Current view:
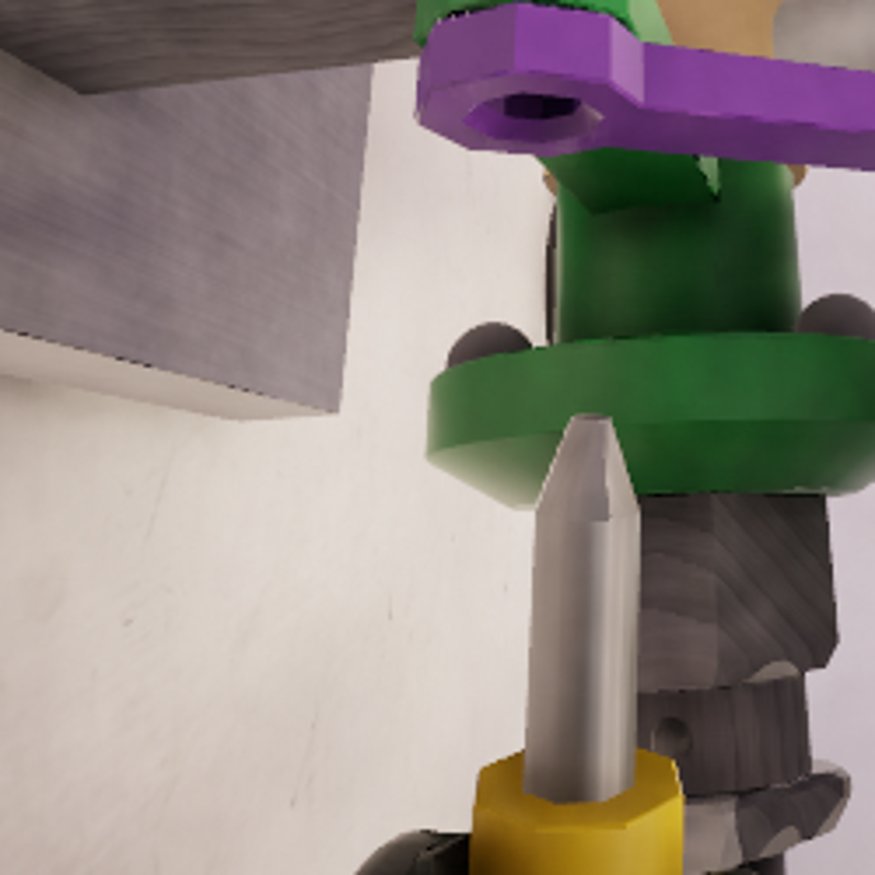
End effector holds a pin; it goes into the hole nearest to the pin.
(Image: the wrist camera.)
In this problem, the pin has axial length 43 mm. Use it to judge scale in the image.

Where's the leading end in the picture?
x=590, y=416
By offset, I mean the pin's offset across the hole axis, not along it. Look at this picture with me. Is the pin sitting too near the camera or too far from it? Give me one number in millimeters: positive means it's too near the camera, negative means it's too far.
+4 mm
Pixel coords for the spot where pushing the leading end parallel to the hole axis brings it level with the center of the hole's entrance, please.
x=592, y=98
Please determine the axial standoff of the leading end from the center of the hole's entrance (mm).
24
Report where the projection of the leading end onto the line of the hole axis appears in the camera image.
x=524, y=424
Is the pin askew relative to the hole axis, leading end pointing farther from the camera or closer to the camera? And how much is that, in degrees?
12° closer
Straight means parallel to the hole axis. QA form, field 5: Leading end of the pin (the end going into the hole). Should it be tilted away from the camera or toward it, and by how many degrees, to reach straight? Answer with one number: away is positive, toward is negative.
12°
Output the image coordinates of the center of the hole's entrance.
x=533, y=118
